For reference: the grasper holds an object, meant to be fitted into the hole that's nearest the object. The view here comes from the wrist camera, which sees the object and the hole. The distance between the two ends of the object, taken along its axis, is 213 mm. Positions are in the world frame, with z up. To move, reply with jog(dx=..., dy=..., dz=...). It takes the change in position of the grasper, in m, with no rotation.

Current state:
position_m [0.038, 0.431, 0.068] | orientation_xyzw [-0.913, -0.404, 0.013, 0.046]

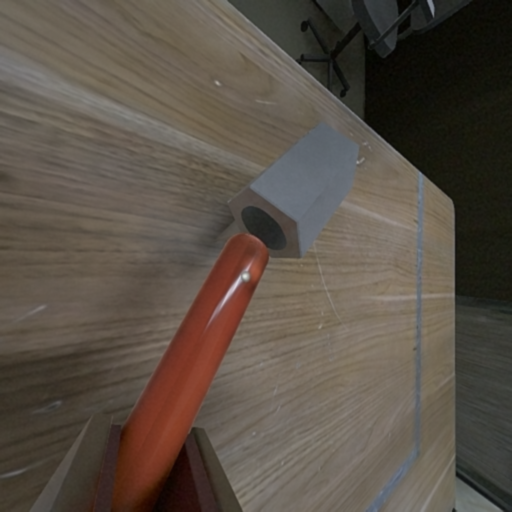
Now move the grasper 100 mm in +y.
jog(dx=0.000, dy=0.100, dz=0.000)
